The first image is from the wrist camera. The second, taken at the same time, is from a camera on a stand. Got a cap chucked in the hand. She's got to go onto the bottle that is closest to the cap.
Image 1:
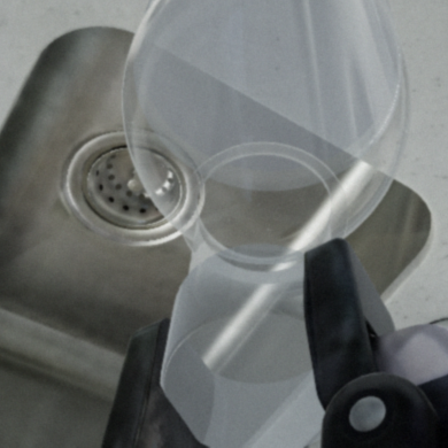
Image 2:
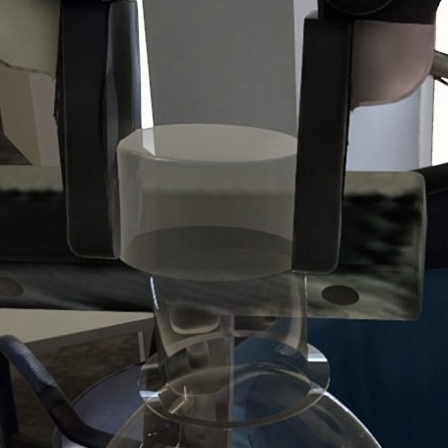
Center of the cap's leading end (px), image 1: (260, 317)
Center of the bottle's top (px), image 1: (264, 220)
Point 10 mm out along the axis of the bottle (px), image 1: (262, 252)
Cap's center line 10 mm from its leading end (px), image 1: (259, 355)
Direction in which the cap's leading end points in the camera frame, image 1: [-0.04, -0.44, 0.90]
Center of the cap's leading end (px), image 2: (212, 251)
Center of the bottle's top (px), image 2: (234, 369)
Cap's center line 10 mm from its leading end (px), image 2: (212, 190)
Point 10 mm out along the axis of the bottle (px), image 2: (231, 317)
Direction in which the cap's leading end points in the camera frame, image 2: [-0.06, 0.93, 0.37]
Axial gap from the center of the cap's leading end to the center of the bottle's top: 23.2 mm
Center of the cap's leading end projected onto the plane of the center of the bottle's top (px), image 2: (220, 378)
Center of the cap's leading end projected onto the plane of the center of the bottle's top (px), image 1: (263, 236)

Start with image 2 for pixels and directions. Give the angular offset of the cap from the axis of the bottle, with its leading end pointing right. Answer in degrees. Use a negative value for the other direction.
-4

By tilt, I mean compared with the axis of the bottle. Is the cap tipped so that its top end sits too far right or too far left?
right

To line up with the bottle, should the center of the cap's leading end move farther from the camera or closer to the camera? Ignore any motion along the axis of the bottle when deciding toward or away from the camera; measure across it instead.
Farther

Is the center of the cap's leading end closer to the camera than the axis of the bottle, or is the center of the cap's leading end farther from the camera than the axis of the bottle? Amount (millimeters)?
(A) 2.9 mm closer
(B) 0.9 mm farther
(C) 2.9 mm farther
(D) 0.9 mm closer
A

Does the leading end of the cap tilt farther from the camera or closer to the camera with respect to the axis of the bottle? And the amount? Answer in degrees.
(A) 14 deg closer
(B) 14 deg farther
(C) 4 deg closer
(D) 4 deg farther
C

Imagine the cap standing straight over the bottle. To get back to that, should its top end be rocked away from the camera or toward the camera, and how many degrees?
Toward the camera, 4 degrees.

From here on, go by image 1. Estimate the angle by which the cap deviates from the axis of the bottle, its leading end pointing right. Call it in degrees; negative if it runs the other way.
0
